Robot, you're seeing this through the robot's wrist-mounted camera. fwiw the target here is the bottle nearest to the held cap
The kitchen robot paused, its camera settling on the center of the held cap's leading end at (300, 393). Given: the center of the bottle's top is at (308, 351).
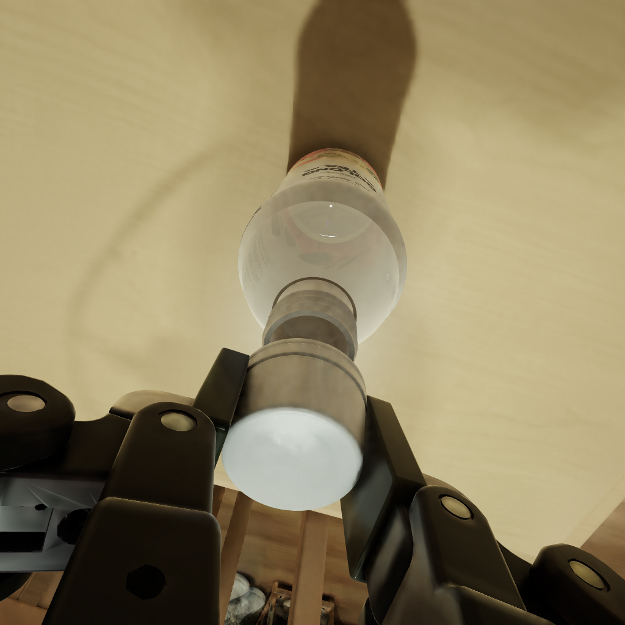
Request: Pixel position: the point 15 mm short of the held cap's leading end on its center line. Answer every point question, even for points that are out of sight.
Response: (294, 435)
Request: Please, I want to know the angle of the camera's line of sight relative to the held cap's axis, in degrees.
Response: 37.8
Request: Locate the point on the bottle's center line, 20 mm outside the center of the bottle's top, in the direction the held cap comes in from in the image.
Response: (301, 396)
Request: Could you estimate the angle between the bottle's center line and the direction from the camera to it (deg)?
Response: 31.7
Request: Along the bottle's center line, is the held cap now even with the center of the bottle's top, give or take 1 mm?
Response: No
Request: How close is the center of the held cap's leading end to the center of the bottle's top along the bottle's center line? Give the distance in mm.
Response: 12.4 mm
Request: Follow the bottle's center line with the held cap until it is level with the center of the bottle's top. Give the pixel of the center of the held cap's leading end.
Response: (305, 366)
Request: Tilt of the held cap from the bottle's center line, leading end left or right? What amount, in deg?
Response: 0.8° left
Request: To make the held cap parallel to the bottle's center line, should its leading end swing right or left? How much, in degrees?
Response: 0.8° right
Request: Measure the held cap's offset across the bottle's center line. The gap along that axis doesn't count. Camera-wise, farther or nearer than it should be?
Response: Farther
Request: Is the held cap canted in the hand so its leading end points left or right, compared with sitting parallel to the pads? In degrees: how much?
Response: 0.1° right
